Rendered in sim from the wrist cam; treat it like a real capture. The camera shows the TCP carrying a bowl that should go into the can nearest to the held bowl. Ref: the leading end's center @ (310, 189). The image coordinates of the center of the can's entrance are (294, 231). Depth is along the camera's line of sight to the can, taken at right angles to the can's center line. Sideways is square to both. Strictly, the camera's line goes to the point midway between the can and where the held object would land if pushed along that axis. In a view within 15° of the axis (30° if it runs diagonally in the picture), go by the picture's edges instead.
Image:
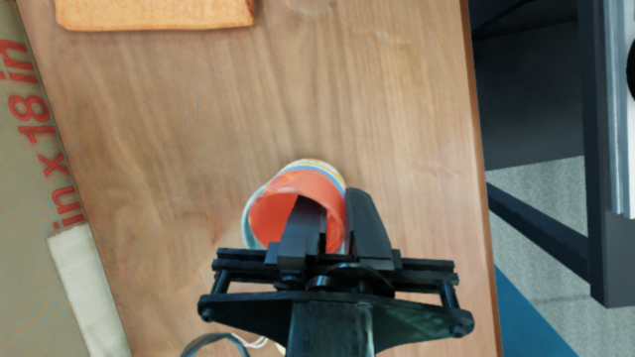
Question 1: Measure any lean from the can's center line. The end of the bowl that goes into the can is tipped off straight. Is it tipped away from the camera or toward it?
toward
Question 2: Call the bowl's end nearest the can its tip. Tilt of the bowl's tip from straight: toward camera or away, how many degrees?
Toward, 25°
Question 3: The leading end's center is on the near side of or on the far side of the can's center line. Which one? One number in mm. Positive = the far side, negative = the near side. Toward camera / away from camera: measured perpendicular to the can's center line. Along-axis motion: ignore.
-29.4
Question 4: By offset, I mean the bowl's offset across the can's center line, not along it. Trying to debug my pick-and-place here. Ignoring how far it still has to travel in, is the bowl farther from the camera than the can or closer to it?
Closer
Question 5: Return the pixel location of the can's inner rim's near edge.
(314, 186)
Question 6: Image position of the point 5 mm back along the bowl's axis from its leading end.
(308, 194)
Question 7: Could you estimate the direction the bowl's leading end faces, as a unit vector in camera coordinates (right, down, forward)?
[0.22, -0.57, 0.79]
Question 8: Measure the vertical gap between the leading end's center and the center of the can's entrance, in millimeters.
7.9 mm
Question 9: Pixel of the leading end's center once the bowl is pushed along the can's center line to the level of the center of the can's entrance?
(312, 185)
